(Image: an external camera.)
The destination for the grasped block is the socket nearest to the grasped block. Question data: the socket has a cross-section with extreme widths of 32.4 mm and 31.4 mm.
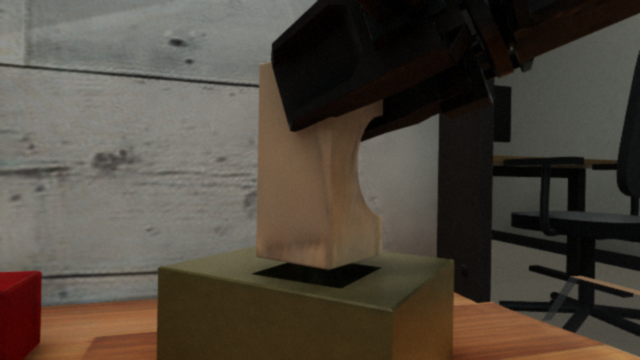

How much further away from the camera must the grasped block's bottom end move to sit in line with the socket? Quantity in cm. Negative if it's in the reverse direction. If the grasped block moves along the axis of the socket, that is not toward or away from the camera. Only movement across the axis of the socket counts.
-0.01
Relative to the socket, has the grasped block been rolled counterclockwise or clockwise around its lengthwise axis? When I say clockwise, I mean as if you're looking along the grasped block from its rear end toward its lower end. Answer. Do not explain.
clockwise
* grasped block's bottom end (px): [320, 256]
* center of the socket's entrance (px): [319, 270]
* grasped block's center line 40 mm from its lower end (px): [321, 134]
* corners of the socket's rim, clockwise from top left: [250, 273], [304, 257], [382, 267], [340, 289]
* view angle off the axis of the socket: 77°
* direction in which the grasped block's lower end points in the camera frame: [-0.01, 1.00, 0.00]
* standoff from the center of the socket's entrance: 0.46 cm
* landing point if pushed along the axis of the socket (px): [319, 270]
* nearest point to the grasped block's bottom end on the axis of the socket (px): [319, 256]
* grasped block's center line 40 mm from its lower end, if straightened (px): [322, 134]
